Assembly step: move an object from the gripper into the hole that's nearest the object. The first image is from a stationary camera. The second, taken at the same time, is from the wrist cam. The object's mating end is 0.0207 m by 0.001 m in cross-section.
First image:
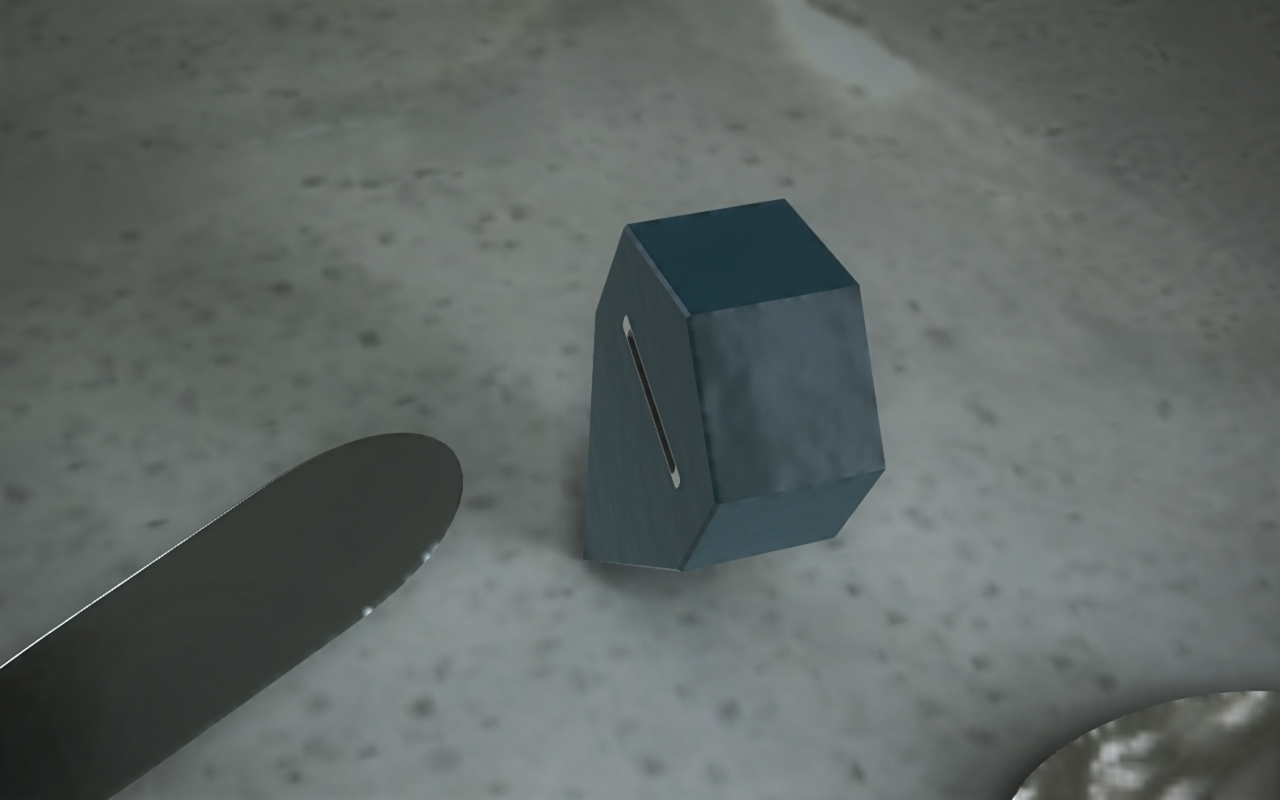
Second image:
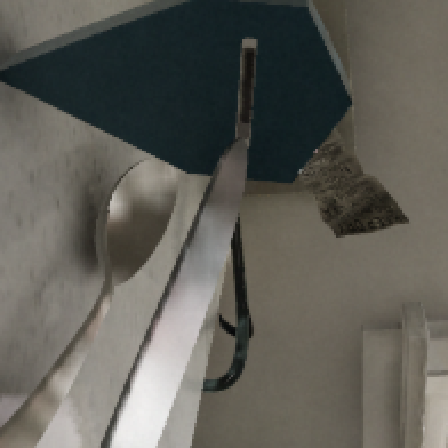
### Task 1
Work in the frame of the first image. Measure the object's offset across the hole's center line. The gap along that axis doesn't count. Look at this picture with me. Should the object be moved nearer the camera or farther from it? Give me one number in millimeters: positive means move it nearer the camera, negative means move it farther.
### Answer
-2.9 mm

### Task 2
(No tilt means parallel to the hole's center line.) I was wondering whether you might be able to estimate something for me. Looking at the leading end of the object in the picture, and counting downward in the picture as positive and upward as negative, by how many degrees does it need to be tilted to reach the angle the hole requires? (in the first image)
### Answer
+23°

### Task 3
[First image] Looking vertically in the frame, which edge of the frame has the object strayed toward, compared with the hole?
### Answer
The bottom edge
